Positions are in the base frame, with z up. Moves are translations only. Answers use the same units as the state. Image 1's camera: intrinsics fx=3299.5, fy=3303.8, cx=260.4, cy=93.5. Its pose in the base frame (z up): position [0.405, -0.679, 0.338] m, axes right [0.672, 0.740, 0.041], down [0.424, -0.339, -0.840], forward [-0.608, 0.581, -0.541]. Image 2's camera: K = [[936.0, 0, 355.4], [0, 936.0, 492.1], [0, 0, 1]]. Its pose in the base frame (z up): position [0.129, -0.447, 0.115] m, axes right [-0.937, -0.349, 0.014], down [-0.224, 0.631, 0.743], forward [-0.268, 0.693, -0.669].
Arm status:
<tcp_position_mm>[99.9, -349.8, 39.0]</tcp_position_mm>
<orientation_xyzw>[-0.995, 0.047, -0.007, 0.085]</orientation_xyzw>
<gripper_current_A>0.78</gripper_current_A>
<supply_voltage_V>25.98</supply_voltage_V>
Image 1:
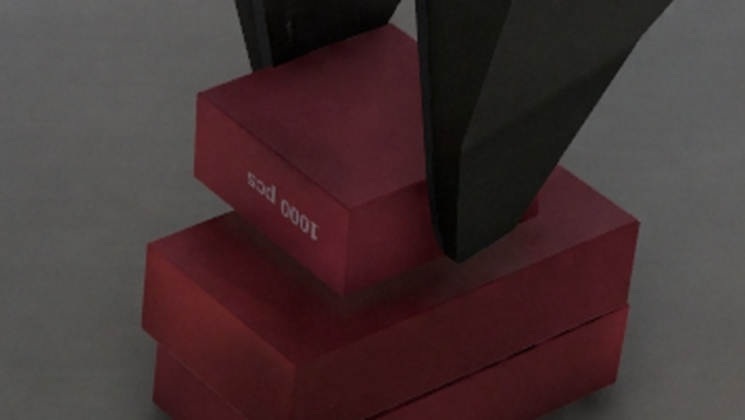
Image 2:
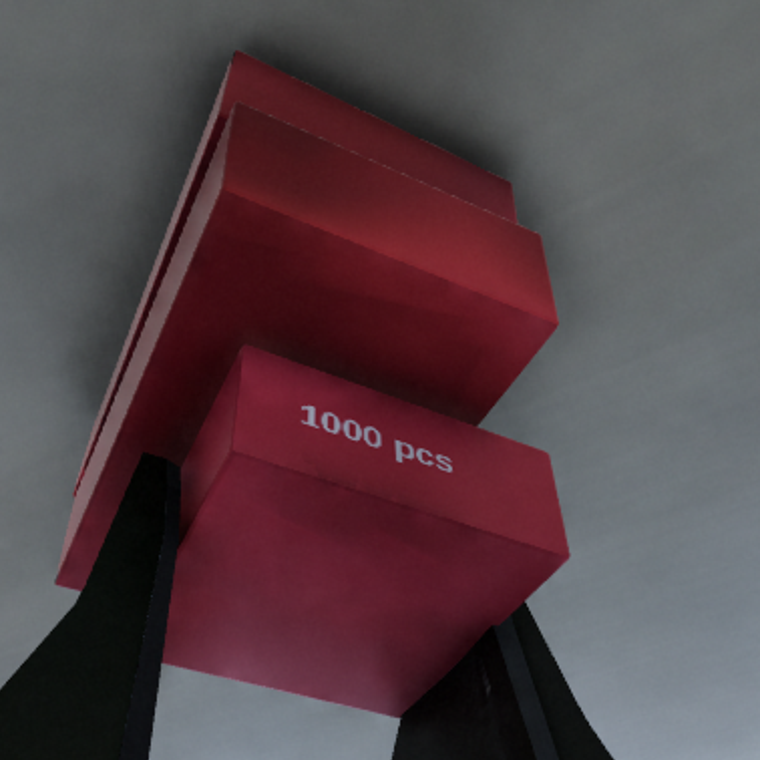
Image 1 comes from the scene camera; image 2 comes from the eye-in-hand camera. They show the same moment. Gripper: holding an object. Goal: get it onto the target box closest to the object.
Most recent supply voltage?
25.98 V
